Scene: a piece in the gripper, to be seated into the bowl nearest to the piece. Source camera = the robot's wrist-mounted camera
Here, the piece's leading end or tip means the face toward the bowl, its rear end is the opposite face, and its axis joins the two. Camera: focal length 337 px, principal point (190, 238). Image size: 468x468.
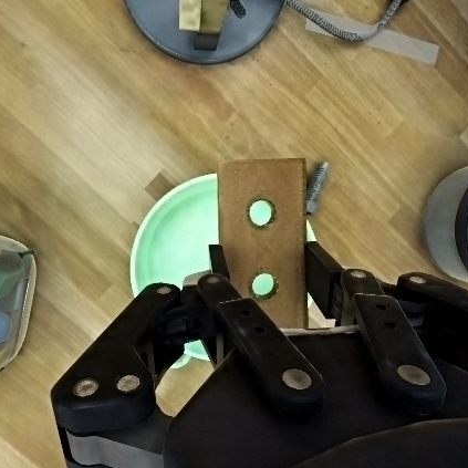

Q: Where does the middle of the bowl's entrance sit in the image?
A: (226, 269)

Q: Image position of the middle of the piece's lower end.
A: (260, 249)

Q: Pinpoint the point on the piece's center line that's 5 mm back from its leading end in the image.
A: (261, 249)

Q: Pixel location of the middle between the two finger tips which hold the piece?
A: (260, 260)

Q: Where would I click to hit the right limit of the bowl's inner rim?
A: (315, 268)

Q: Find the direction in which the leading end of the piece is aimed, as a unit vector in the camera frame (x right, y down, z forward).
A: [0.01, -0.05, 1.00]

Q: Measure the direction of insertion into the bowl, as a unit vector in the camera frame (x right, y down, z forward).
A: [-0.06, -0.09, 0.99]

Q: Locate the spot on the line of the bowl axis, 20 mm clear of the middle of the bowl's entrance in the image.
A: (231, 274)

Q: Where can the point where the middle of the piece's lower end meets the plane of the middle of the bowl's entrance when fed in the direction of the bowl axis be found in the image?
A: (227, 235)

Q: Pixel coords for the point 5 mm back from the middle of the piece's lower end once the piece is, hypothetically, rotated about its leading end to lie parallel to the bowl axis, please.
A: (262, 250)

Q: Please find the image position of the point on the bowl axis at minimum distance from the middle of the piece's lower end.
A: (257, 302)

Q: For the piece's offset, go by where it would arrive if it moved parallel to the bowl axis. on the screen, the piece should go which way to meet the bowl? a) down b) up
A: a

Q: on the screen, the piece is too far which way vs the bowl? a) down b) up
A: b

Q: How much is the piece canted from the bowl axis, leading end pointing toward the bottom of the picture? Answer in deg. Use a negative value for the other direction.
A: 2

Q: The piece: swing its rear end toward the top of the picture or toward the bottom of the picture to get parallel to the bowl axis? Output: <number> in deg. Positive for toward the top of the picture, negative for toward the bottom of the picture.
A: -2

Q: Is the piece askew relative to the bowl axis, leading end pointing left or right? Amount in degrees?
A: Right, 4°

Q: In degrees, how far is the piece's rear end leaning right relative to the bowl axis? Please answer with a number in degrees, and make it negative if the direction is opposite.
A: -4
